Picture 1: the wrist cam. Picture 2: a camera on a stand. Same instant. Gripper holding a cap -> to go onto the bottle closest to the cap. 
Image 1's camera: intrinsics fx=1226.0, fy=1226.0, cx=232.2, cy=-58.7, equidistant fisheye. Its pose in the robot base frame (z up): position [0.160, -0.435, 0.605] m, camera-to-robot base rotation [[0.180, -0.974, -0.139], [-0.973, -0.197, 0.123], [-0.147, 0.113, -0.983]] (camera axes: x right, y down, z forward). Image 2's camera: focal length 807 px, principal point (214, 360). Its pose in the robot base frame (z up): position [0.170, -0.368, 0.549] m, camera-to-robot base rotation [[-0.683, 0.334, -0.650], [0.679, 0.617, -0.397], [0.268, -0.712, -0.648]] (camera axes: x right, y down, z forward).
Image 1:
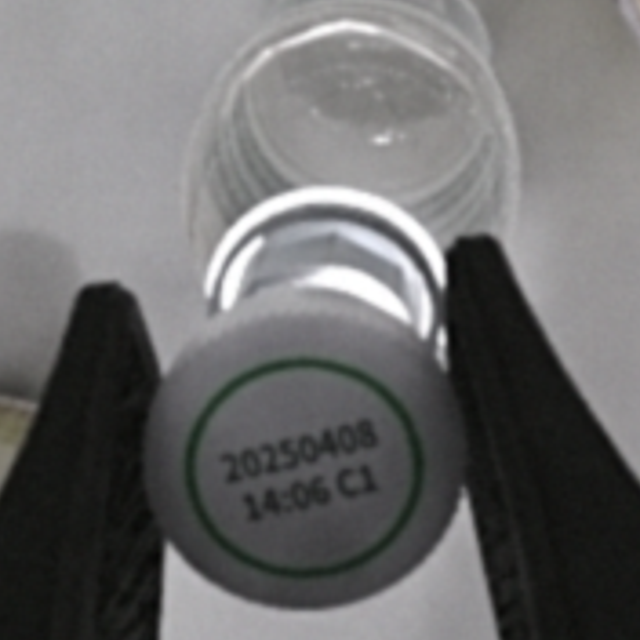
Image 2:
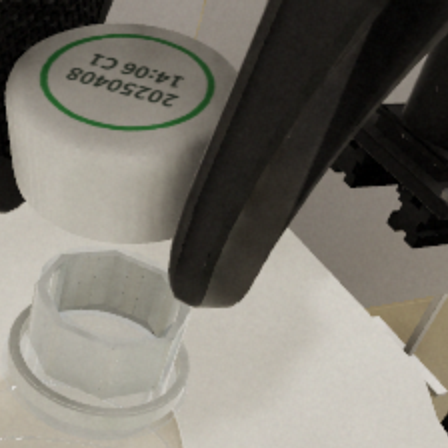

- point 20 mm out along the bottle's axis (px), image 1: (301, 438)
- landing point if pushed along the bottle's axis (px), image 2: (98, 297)
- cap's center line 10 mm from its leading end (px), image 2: (128, 108)
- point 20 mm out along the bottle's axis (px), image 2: (141, 188)
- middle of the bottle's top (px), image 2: (115, 292)
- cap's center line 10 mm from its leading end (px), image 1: (304, 457)
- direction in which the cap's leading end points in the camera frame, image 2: [-0.09, 0.63, 0.77]
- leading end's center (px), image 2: (127, 170)
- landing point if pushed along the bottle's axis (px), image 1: (324, 335)
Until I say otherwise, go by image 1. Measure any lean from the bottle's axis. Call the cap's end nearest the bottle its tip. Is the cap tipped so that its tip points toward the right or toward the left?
Its tip points toward the left.
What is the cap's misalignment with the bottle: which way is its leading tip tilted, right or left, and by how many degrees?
Left, 2 degrees
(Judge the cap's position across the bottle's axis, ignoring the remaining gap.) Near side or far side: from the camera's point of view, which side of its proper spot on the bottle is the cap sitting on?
Near side
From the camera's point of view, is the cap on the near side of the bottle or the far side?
The near side.
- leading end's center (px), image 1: (306, 428)
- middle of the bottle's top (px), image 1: (316, 359)
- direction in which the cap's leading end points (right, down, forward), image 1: [0.08, 0.11, 0.99]
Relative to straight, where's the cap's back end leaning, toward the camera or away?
It's leaning toward the camera.
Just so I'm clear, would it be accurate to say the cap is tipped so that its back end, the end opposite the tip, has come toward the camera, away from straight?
Yes
